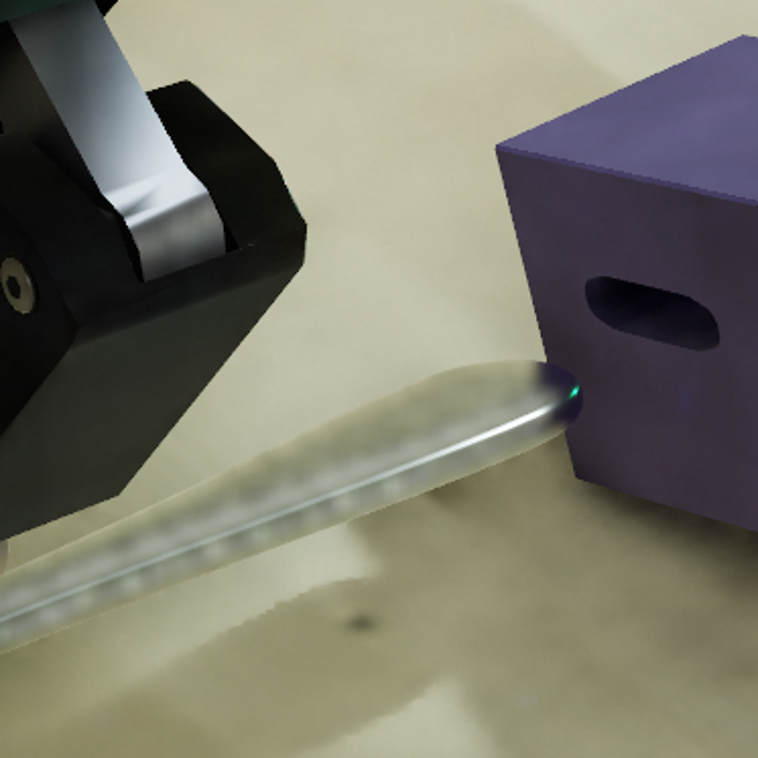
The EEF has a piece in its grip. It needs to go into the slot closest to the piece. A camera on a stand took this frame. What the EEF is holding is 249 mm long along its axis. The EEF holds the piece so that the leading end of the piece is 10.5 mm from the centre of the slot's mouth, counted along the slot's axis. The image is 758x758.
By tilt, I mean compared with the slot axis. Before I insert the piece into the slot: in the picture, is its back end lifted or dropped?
Lifted
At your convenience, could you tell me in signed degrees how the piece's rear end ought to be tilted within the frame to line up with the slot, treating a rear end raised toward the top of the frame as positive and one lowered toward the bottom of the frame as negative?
-2°
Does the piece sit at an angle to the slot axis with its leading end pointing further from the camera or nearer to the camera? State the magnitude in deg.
Further, 1°
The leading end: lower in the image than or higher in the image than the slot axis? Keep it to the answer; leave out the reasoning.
Lower
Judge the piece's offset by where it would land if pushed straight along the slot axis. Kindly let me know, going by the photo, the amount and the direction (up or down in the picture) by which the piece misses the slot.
Down, 2.1 mm
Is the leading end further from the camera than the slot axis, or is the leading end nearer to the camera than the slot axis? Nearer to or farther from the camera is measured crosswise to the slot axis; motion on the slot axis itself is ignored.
Further
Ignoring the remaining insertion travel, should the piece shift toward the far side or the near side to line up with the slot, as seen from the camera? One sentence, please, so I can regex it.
It should shift toward the near side.
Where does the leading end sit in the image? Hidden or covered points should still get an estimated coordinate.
(559, 376)
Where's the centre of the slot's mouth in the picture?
(651, 313)
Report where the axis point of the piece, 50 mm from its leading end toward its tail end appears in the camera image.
(198, 530)
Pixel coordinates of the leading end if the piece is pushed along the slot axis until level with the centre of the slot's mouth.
(631, 343)
